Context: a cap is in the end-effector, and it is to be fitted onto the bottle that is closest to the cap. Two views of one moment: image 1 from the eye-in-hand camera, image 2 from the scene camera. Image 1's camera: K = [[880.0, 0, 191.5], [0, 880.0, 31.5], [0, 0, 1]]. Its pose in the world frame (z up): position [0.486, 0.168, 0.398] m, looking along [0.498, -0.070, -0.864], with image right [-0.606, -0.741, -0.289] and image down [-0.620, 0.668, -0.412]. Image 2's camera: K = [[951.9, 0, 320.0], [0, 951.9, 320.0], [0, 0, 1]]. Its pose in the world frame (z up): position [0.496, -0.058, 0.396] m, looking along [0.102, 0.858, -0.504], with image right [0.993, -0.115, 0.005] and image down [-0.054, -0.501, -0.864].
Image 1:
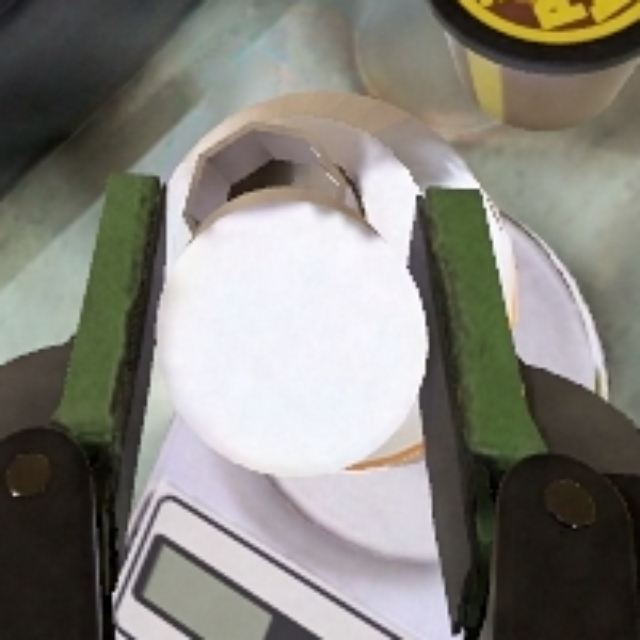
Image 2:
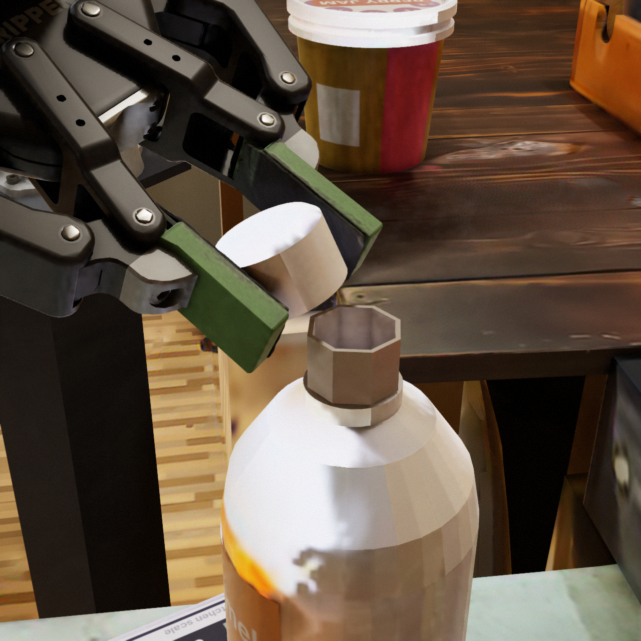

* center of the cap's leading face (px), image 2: [293, 291]
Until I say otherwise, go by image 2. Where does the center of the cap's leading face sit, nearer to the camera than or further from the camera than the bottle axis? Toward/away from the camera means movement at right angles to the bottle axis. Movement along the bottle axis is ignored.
further
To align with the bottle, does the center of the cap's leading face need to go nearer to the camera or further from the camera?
nearer
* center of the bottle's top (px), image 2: [354, 327]
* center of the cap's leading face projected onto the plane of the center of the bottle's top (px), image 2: [293, 317]
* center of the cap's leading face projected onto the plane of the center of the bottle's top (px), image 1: [297, 311]
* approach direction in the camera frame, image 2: [0.00, 0.86, 0.50]
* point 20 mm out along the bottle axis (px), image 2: [356, 263]
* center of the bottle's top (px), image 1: [263, 200]
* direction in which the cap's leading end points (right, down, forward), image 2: [0.39, 0.81, 0.43]
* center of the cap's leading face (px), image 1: [287, 303]
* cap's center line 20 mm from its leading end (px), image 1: [290, 340]
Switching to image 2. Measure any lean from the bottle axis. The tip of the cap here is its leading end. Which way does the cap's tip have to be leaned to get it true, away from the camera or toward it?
Away
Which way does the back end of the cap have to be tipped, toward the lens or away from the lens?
Toward the lens
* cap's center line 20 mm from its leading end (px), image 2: [263, 230]
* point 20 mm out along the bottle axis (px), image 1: [232, 165]
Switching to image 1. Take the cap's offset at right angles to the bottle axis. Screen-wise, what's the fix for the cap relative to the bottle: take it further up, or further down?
Take it further up on the screen.
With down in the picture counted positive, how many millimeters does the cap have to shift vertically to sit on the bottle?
-17.4 mm
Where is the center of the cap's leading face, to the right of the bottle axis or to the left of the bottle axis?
right
